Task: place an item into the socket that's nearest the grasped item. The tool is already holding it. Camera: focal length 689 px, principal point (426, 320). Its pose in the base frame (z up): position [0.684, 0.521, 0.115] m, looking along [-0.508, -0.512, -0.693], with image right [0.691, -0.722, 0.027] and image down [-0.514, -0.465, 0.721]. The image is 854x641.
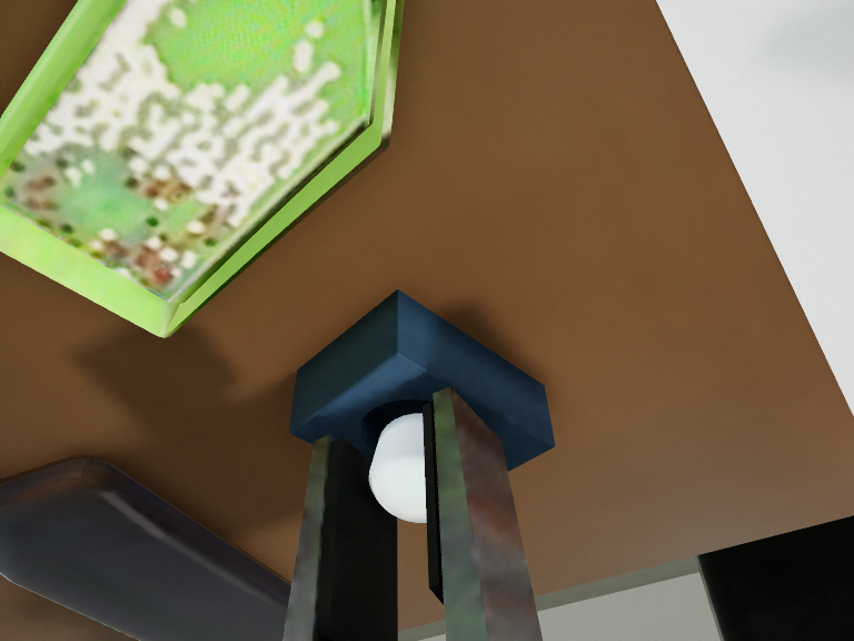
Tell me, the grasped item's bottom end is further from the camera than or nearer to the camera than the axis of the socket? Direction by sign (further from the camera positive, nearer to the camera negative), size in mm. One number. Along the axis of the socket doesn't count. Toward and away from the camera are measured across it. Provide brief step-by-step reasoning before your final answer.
Leading end at (424, 451), socket at (409, 430)
Gap along the axis ≈ 6.2 mm
Pushed straight in, it lands at (424, 428)
Its miss has a component of 0.8 px nearer to the camera
Scale that way ≈ 2.44 px/mm
Offset = 0.8 / 2.44 = 0.3 mm
=> -0.3

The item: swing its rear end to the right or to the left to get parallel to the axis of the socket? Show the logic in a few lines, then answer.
Leading end at (424, 451)
10 mm back along its center line: (418, 481)
If it were straight, that would be at (425, 489)
The difference has a component of 7.1 px to the left
At about 4.54 px/mm, that's 7.1 / 4.54 = 1.6 mm
Its rear end leans asin(1.6 / 10) = 9° that way, so its leading end points to the right
=> right

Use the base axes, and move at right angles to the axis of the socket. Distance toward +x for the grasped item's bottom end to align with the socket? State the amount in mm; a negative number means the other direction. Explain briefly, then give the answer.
Move to the right ≈ -3.5 mm, along [0.69, -0.72, 0.00]
Move further from the camera ≈ 0.3 mm, along [-0.72, -0.69, 0.00]
x: -3.5 × 0.69 + 0.3 × -0.72 = -2.6 mm
=> -2.6

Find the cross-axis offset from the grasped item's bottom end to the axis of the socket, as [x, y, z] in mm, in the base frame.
[-2.7, 2.3, 0.0]

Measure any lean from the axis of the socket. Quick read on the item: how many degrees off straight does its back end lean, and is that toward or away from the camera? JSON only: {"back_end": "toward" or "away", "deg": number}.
{"back_end": "toward", "deg": 16}

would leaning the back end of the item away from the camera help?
yes

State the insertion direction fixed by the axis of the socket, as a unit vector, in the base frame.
[0.00, 0.00, -1.00]
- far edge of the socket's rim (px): (410, 457)
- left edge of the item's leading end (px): (378, 447)
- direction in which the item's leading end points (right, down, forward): [0.13, -0.50, 0.86]
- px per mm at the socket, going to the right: 4.2
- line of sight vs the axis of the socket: 55 degrees
